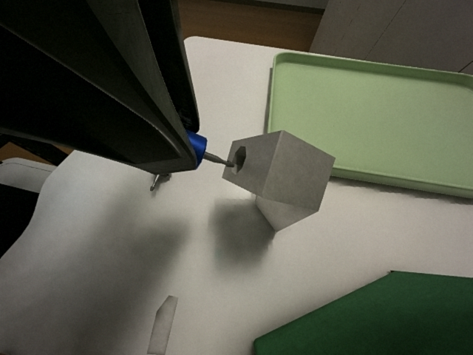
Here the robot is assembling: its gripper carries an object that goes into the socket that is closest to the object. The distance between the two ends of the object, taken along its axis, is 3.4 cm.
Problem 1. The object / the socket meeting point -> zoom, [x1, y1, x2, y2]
[190, 100, 290, 200]
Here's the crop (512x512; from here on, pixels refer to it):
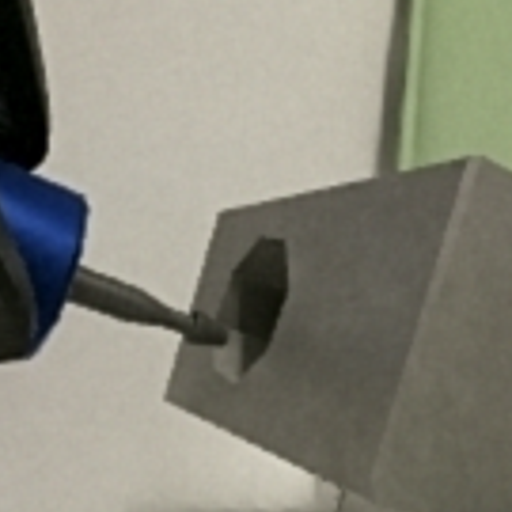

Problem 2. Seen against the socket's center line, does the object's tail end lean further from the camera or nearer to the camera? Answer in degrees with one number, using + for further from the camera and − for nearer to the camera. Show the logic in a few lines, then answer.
If it were straight, the object would be seen about 67° from end-on
It's seen about 67° from end-on
Its tail end leans 67 - 67 = 0°
Answer: 0

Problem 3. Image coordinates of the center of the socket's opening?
(248, 308)

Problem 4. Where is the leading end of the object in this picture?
(226, 339)

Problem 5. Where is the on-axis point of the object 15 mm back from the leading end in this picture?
(101, 293)

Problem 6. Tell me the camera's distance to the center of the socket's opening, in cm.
8.2 cm

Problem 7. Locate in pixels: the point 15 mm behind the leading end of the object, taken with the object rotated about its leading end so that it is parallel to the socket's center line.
(99, 298)

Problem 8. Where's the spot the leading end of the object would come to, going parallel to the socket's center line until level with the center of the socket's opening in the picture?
(233, 341)

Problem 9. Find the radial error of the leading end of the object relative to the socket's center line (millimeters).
4.1
